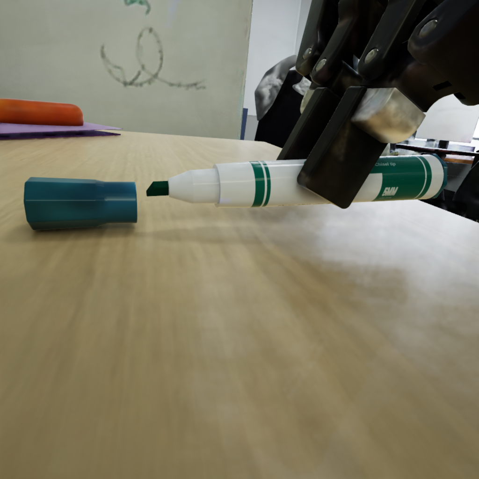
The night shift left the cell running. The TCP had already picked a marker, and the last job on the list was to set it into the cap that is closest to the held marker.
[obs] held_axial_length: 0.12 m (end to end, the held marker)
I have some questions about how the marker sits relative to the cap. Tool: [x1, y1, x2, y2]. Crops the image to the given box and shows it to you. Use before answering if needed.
[110, 140, 210, 240]
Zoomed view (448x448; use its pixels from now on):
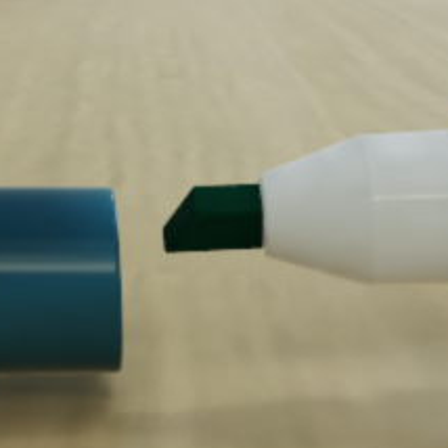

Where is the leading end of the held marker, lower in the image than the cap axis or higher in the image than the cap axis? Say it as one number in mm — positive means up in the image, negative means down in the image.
4.0

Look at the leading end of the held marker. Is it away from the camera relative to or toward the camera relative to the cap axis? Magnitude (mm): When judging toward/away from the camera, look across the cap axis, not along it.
Hard to tell from this view: probably between 7.0 mm toward and 9.0 mm away. I'd look again from closer, or from another side.

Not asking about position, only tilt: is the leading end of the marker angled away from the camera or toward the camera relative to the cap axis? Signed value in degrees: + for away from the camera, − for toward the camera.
3

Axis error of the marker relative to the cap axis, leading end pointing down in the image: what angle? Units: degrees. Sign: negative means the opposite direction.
2

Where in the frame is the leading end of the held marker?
[162, 228]

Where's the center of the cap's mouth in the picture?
[117, 280]

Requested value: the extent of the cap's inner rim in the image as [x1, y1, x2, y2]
[112, 198, 122, 362]

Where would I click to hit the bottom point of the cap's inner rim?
[120, 361]

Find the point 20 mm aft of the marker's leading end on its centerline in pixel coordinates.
[417, 217]

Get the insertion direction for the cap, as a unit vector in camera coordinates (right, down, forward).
[-0.94, 0.05, -0.32]

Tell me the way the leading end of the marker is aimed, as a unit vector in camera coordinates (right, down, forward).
[-0.96, 0.08, -0.26]

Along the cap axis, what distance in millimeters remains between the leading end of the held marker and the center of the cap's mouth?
3.4 mm

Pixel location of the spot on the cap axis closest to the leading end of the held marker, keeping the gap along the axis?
[161, 279]

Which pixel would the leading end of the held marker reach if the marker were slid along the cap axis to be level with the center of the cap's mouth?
[117, 228]

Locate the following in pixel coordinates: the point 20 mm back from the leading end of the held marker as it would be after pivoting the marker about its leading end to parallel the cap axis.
[414, 228]
